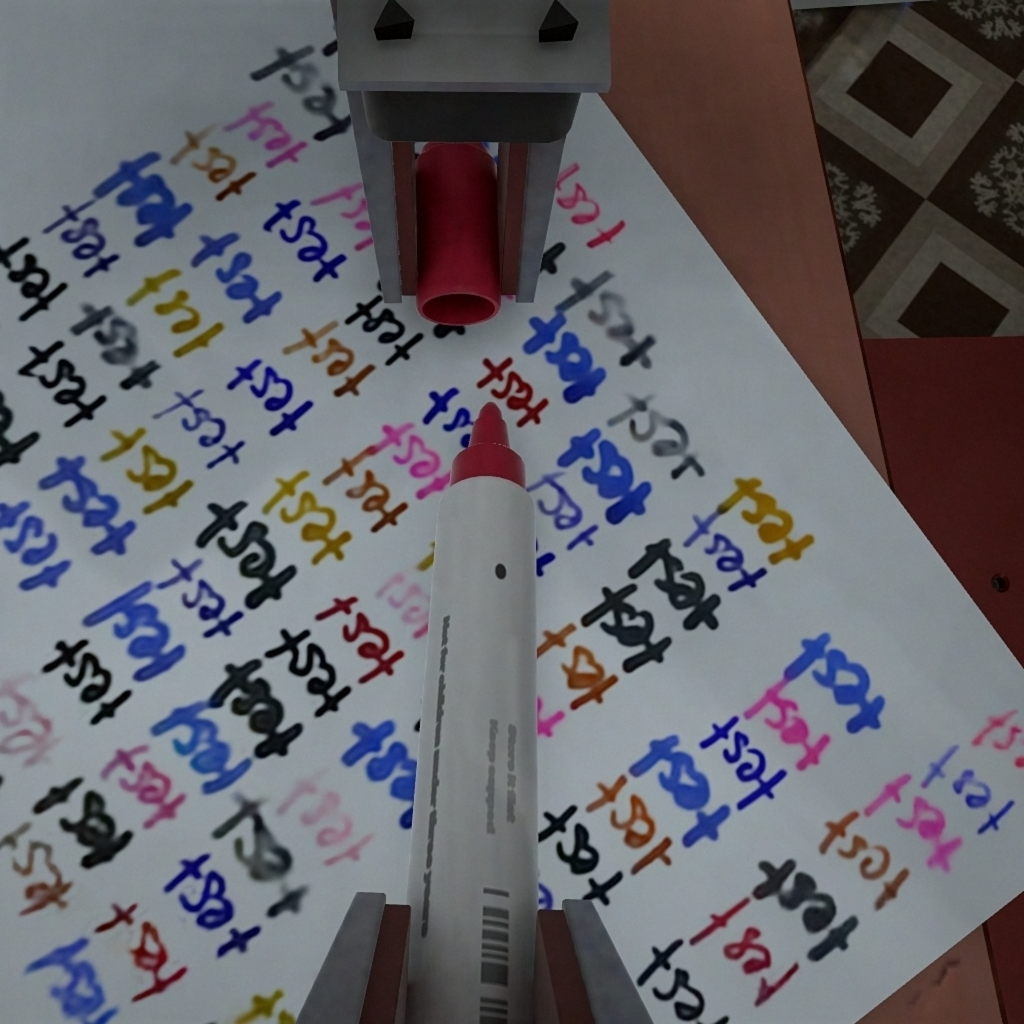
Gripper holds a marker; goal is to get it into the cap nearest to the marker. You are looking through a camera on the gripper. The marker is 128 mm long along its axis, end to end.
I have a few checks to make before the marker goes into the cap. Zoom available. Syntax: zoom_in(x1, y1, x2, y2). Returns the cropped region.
zoom_in(320, 260, 630, 570)
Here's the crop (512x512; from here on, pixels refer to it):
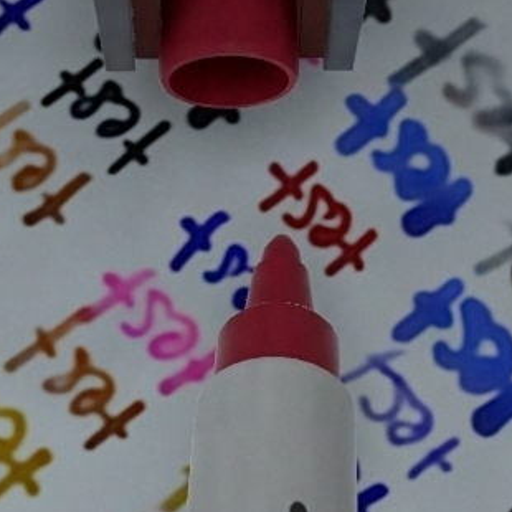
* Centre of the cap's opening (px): [229, 81]
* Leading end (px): [282, 236]
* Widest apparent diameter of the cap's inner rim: 120 px
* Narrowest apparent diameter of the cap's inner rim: 50 px
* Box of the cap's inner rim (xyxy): [168, 55, 289, 105]
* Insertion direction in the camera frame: [-0.04, -0.98, 0.22]
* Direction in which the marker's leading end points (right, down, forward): [0.01, -0.74, 0.67]
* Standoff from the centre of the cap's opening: 19.2 mm
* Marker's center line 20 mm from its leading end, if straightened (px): [287, 408]
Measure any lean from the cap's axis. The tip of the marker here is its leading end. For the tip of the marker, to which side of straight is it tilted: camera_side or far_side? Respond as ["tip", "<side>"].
["tip", "far_side"]
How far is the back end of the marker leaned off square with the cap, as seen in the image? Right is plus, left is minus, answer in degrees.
-3°
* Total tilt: 30°
